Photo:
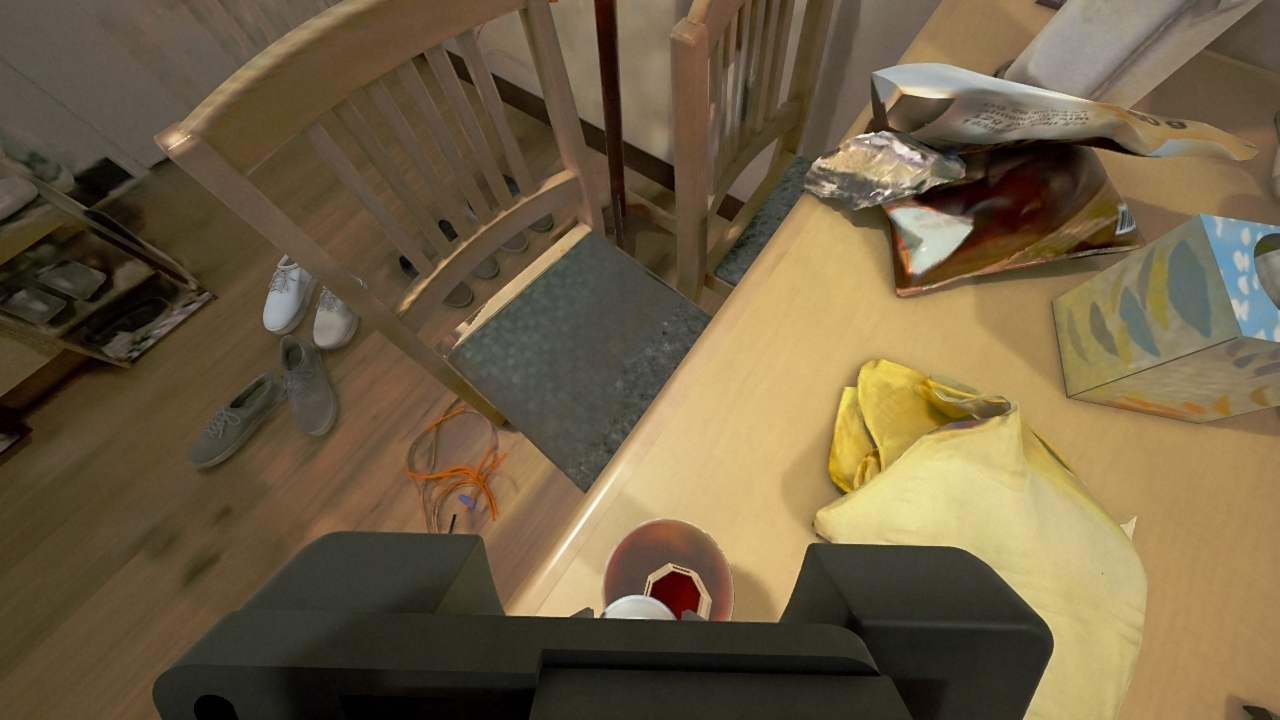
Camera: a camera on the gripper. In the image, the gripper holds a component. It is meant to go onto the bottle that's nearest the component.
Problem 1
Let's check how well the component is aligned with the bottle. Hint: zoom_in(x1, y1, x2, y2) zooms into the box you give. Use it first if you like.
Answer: zoom_in(510, 450, 780, 720)
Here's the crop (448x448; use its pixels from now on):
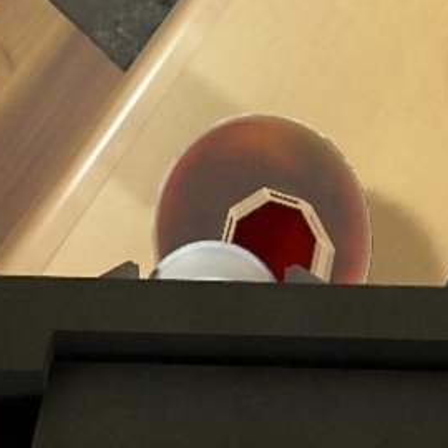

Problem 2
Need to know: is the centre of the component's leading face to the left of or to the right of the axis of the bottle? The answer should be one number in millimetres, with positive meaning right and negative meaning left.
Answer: -14.7

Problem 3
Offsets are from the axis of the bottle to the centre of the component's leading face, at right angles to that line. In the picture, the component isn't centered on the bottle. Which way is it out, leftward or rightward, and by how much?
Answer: Leftward, 14.7 mm

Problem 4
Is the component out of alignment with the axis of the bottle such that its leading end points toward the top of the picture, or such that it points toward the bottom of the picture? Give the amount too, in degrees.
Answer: 8° up

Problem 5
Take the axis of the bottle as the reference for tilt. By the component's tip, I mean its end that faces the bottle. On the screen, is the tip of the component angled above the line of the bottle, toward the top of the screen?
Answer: Yes

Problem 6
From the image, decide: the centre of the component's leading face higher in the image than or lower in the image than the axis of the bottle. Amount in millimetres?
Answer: 11.6 mm lower

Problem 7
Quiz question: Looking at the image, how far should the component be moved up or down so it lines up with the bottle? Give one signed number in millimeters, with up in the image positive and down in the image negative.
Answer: +11.6 mm

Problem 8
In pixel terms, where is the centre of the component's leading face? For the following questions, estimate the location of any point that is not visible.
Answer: (210, 323)

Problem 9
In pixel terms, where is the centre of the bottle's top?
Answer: (277, 256)

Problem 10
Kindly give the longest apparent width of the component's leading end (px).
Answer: 173

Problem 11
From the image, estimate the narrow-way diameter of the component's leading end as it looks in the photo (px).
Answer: 152

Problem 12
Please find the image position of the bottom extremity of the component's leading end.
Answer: (210, 413)

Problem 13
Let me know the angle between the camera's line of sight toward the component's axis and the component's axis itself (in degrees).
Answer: 19

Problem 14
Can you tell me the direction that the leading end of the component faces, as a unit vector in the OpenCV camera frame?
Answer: [0.00, 0.25, 0.97]

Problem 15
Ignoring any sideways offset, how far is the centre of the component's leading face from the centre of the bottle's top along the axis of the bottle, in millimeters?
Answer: Unclear from nearly end-on: roughly 0 to 17 mm. A look from the side would help.

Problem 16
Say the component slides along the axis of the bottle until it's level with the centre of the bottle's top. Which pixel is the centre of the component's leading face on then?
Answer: (211, 317)
